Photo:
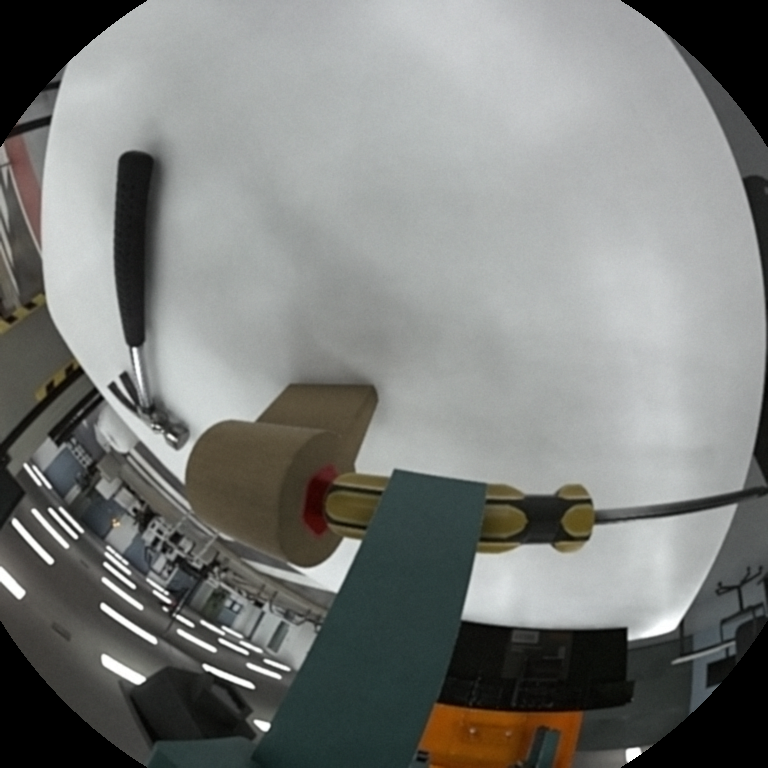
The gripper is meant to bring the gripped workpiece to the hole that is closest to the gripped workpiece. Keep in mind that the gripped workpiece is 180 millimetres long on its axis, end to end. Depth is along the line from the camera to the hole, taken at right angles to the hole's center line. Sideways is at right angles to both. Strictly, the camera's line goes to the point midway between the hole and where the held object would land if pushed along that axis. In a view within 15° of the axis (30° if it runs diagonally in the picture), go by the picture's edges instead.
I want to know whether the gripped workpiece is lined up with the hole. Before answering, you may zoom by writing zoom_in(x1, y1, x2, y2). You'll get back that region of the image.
zoom_in(250, 340, 650, 740)
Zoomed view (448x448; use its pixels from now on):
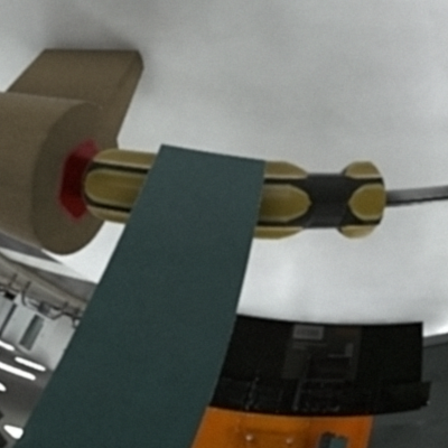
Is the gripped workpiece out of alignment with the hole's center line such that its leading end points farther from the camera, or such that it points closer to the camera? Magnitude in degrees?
closer, 8°
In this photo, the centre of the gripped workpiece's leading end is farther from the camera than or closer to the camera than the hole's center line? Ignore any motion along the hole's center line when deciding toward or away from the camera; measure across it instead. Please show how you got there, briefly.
Leading end at (86, 180), hole at (83, 180)
Gap along the axis ≈ 5.6 mm
Pushed straight in, it lands at (70, 177)
Its miss has a component of 13.4 px closer to the camera
Scale that way ≈ 1.78 px/mm
Offset = 13.4 / 1.78 = 7.5 mm
=> closer
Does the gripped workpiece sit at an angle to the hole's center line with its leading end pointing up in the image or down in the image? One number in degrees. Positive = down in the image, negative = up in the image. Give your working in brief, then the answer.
Leading end at (86, 180)
50 mm back along its center line: (269, 200)
If it were straight, that would be at (269, 208)
The difference has a component of 8.9 px up in the image
At about 3.96 px/mm, that's 8.9 / 3.96 = 2.2 mm
Its back end leans asin(2.2 / 50) = 3° that way, so its leading end points down in the image
=> 3
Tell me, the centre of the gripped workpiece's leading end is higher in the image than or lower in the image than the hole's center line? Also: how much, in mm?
higher, 0.2 mm
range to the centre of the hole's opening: 11.0 cm
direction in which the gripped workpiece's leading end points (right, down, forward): [-0.97, -0.03, 0.25]
